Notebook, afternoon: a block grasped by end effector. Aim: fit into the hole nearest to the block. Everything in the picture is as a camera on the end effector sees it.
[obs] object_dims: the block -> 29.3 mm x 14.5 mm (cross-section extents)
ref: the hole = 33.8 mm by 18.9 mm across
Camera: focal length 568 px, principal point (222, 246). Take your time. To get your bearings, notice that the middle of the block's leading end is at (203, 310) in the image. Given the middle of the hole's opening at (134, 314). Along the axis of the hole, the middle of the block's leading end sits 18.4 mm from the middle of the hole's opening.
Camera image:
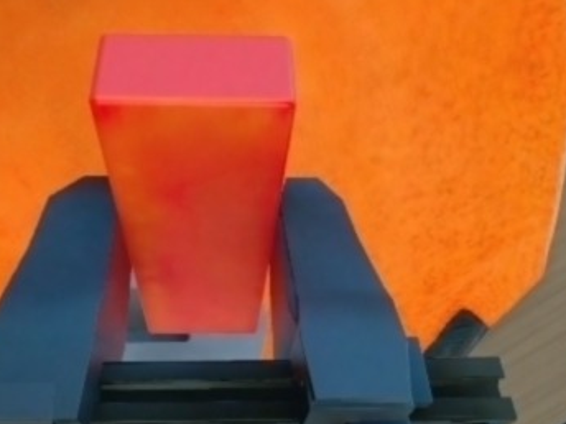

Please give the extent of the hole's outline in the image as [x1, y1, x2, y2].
[75, 287, 190, 344]

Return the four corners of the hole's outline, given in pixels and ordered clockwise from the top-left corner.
(81, 288), (188, 287), (190, 341), (75, 344)

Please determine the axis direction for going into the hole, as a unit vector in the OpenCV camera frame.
[-0.07, 0.56, 0.82]

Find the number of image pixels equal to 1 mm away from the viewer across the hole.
2.9

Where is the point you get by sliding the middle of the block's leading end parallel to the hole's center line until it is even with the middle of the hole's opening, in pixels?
(200, 339)

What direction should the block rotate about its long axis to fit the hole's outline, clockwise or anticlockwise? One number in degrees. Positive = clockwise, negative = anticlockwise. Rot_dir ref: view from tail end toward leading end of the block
-4

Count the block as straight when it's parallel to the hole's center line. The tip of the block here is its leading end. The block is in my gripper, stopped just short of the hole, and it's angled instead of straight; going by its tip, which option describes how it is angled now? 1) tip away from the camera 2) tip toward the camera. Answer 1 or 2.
1

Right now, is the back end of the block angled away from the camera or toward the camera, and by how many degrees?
Toward the camera, 4 degrees

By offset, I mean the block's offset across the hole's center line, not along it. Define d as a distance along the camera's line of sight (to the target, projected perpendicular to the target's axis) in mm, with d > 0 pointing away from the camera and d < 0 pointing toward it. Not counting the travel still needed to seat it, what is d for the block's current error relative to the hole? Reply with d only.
-8.9

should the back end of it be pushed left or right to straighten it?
right

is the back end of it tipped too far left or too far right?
left

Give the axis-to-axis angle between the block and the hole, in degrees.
5 deg
